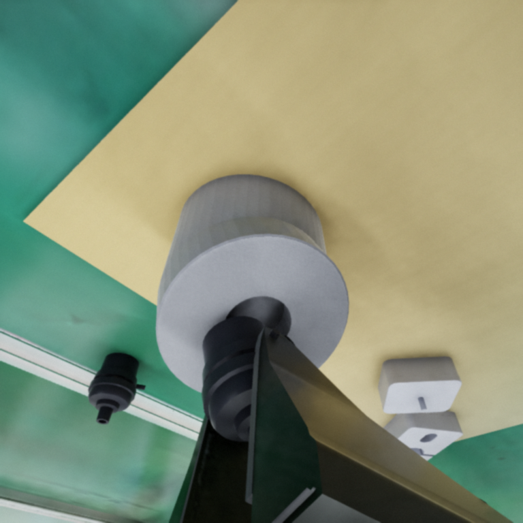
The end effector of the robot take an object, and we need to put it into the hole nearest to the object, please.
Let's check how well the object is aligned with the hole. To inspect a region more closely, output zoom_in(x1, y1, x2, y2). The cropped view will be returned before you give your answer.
zoom_in(120, 240, 350, 470)
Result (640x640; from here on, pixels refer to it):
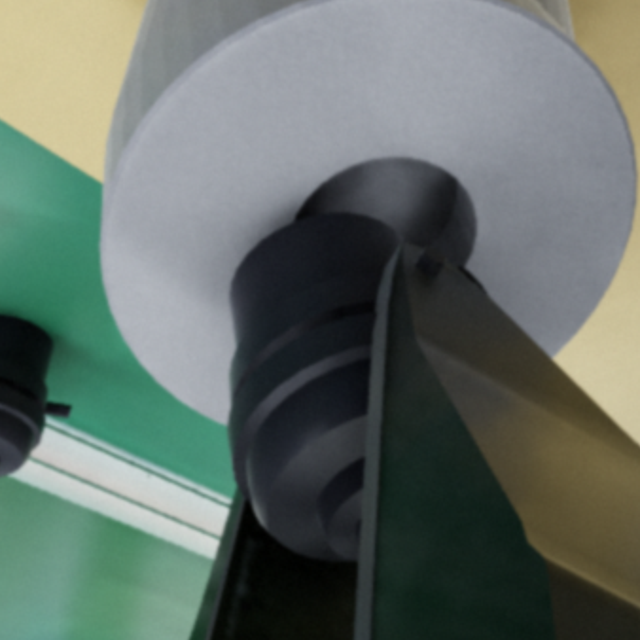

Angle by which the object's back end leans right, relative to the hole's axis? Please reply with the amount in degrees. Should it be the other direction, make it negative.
1

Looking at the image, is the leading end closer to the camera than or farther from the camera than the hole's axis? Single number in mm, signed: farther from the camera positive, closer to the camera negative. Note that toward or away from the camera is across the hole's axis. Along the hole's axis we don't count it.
1.6

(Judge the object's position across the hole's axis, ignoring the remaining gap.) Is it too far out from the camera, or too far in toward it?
Too far out from the camera, 1.6 mm.
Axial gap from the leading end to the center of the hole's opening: 3.5 mm

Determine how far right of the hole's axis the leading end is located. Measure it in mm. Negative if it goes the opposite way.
-11.0

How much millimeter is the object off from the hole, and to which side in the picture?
11.0 mm to the left
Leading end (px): [322, 285]
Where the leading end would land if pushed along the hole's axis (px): [318, 271]
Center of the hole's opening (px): [383, 241]

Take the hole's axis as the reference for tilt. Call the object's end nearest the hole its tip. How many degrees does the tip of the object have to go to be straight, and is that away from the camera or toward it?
8°, away from the camera
